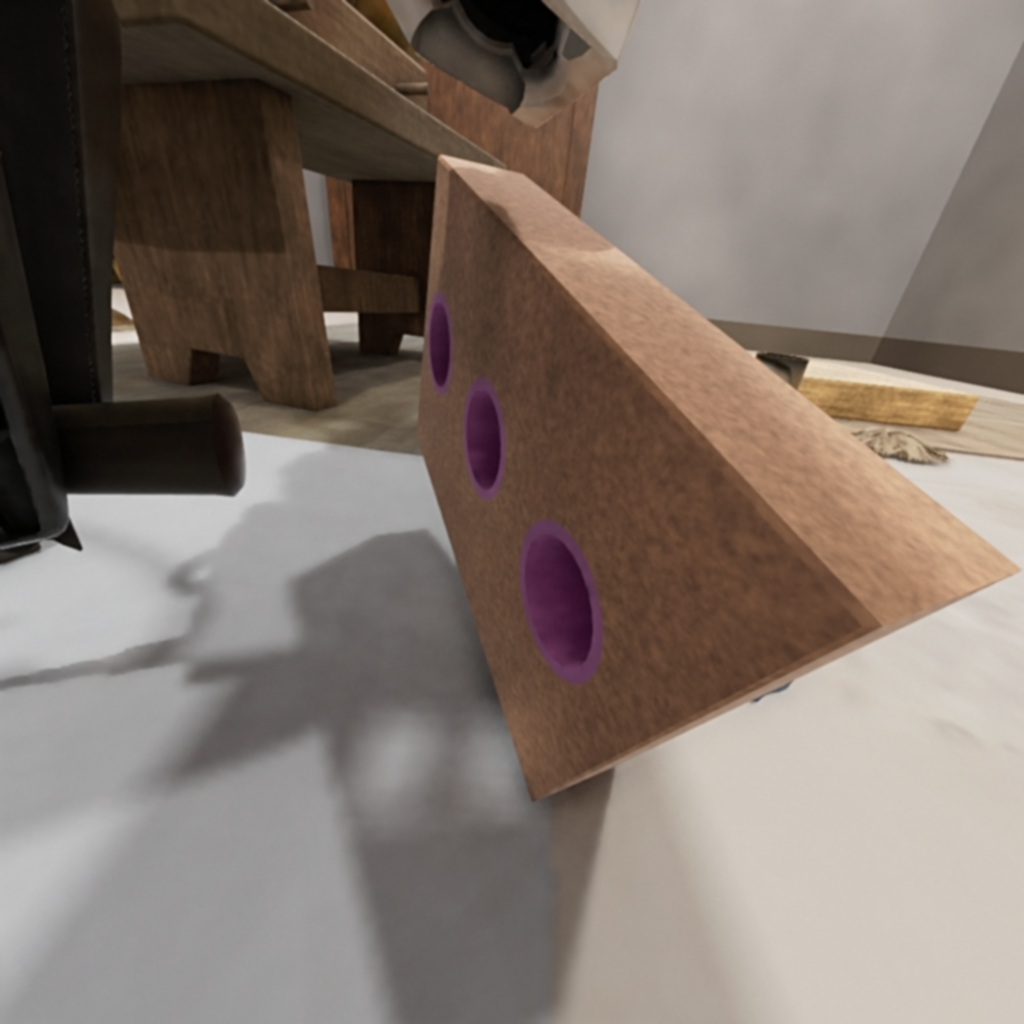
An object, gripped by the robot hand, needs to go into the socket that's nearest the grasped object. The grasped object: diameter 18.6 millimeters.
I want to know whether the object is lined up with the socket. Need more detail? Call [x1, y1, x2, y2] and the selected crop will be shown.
[130, 110, 720, 700]
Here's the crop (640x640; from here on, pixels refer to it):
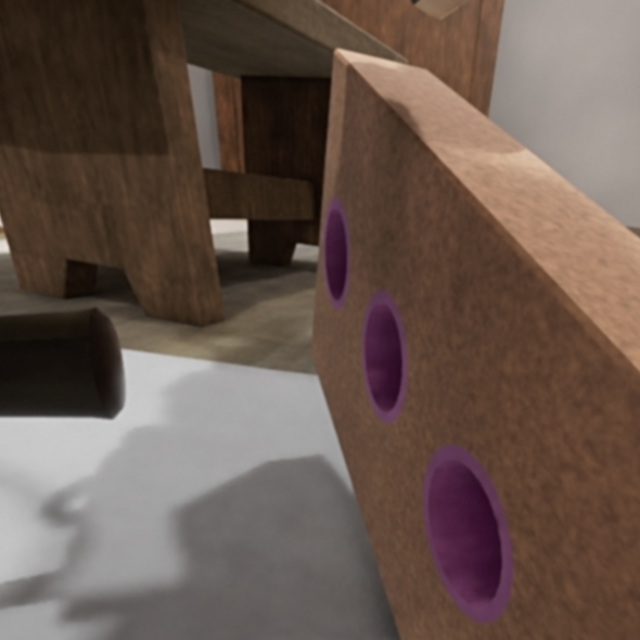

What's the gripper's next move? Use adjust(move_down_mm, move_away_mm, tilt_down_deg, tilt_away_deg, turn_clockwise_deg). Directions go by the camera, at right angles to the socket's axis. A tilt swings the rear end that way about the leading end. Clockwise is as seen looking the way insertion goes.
adjust(1.0, 4.3, 1, 1, 0)
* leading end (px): (120,364)
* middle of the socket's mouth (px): (381,358)
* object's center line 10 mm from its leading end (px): (46,366)
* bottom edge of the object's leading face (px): (127,415)
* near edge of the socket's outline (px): (402,357)
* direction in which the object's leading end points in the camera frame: [0.91, -0.10, 0.40]
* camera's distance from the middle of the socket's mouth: 10.0 cm

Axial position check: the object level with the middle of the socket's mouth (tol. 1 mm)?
no
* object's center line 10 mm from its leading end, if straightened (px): (46,367)
